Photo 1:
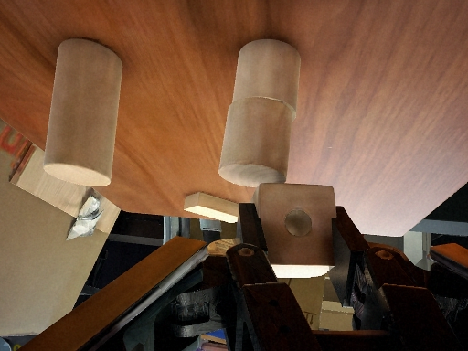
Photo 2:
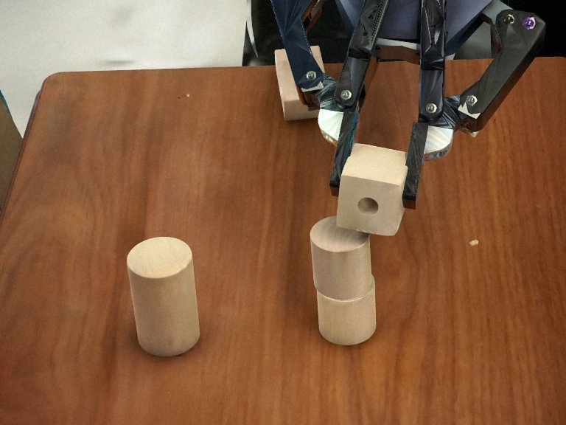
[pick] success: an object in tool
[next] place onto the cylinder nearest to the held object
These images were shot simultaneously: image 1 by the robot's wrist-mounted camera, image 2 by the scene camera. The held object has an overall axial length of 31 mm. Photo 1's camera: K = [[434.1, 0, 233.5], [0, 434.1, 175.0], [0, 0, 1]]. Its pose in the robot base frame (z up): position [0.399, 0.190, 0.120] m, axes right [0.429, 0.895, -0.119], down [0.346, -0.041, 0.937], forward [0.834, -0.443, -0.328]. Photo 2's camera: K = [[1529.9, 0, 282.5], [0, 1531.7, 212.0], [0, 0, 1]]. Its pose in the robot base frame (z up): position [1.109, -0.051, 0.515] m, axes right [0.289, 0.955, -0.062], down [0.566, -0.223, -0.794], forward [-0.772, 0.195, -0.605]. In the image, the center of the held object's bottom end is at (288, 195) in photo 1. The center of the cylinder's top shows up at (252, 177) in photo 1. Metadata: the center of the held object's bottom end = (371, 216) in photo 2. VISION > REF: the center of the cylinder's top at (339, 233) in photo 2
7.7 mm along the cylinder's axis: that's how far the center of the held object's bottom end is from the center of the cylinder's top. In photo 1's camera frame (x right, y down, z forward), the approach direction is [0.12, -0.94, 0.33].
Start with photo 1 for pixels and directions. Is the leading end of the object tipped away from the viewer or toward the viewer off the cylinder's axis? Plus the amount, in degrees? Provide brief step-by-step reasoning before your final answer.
If it were straight, the object would be seen about 73° from end-on
It's seen about 71° from end-on
Its tail end leans 73 - 71 = 2° toward the viewer, so its leading end points away from the viewer
=> Away, 2°

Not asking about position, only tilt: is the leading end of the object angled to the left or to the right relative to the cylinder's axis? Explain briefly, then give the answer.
Leading end at (288, 195)
30 mm back along its center line: (290, 271)
If it were straight, that would be at (281, 270)
The difference has a component of 8.6 px to the right
At about 2.67 px/mm, that's 8.6 / 2.67 = 3.2 mm
Its tail end leans asin(3.2 / 30) = 6° that way, so its leading end points to the left
=> Left

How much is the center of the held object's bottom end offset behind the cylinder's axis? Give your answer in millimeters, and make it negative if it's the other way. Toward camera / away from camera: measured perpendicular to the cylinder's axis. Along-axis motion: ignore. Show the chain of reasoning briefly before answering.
Photo 1: leading end at (288, 195), cylinder at (252, 177)
Photo 2: leading end at (371, 216), cylinder at (339, 233)
Let g be the gap along the axis, d the offset away from photo 1's camera, and s the offset to the right in photo 1
s ≈ 15.3 mm
In photo 1 it looks 5.8 mm out along the axis: 0.94 g + 0.33 d - 0.01 s = 5.8
In photo 2 it looks 7.4 mm out along the axis: 0.79 g - 0.61 d - 0.07 s = 7.4
Solving: g = 7.7 mm, d = -3.9 mm
=> -3.9
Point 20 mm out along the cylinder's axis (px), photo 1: (247, 223)
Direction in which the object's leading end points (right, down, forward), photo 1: [0.01, -0.93, 0.37]
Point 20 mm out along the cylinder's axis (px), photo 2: (337, 199)
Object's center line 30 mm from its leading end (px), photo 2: (376, 164)
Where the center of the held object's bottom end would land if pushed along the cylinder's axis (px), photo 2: (371, 228)
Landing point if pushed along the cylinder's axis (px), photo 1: (289, 177)
